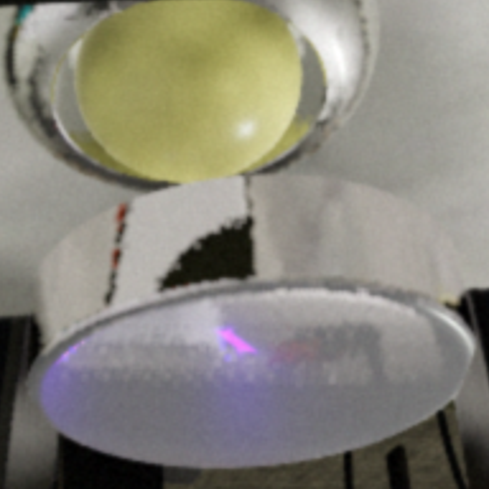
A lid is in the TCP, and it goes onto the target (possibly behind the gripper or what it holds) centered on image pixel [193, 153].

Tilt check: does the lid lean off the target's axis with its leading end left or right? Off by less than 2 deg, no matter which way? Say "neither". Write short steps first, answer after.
Leading end at (247, 307)
10 mm back along its center line: (252, 368)
If it were straight, that would be at (253, 368)
The difference has a component of 0.8 px left
At about 7.02 px/mm, that's 0.8 / 7.02 = 0.1 mm
Its rear end leans asin(0.1 / 10) = 1° that way, so its leading end points right
=> neither
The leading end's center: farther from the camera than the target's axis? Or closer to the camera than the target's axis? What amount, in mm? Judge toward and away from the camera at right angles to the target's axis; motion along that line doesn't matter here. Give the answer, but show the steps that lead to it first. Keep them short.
Leading end at (247, 307), target at (193, 153)
Gap along the axis ≈ 32.2 mm
Pushed straight on, it lands at (230, 140)
Its miss has a component of 9.9 px closer to the camera
Scale that way ≈ 3.73 px/mm
Offset = 9.9 / 3.73 = 2.7 mm
=> 2.7 mm closer
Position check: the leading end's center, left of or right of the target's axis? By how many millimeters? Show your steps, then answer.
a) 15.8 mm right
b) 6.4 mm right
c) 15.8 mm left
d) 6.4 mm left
Leading end at (247, 307), target at (193, 153)
Gap along the axis ≈ 32.2 mm
Pushed straight on, it lands at (230, 140)
Its miss has a component of 37.2 px right
Scale that way ≈ 5.83 px/mm
Offset = 37.2 / 5.83 = 6.4 mm
=> b
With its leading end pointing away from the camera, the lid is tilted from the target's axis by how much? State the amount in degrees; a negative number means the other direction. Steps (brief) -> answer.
Leading end at (247, 307)
10 mm back along its center line: (252, 368)
If it were straight, that would be at (253, 368)
The difference has a component of 0.2 px closer to the camera
At about 2.89 px/mm, that's 0.2 / 2.89 = 0.1 mm
Its rear end leans asin(0.1 / 10) = 1° that way, so its leading end points farther from the camera
=> 1
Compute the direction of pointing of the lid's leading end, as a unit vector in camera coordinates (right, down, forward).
[-0.03, -0.82, 0.57]
